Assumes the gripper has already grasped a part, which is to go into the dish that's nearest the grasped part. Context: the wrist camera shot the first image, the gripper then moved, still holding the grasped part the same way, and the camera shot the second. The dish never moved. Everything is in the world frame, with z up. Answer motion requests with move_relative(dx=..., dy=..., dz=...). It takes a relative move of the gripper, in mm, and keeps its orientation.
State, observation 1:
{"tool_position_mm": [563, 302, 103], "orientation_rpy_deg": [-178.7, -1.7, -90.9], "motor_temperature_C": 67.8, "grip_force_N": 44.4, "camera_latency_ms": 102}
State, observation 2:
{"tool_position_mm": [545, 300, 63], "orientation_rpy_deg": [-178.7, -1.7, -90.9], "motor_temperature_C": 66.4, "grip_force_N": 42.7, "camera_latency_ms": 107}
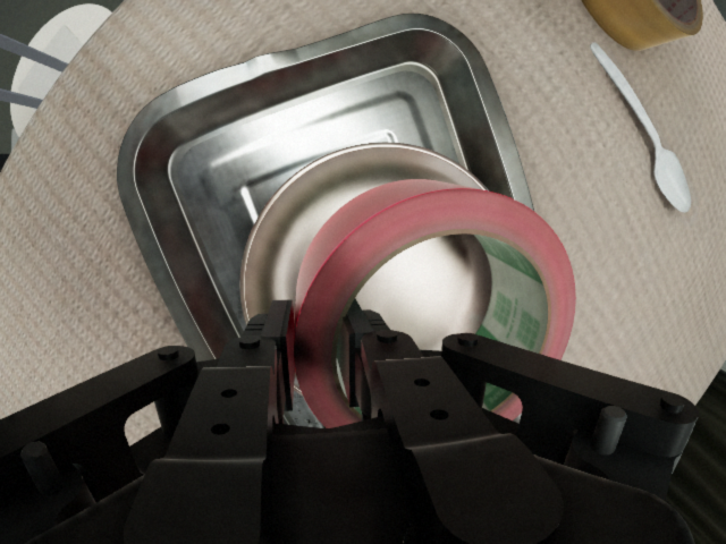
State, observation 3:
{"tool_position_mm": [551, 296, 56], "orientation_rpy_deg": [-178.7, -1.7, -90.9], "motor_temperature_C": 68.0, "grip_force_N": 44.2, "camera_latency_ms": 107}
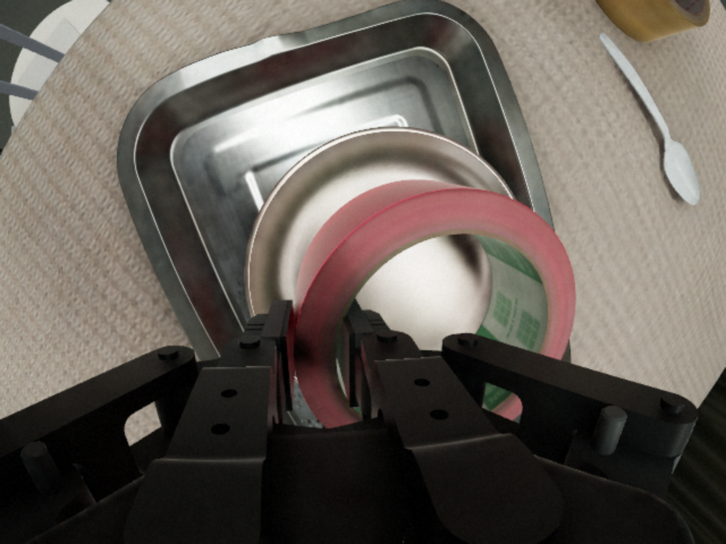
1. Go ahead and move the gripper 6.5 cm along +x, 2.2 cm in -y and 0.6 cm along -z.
move_relative(dx=65, dy=-22, dz=-6)
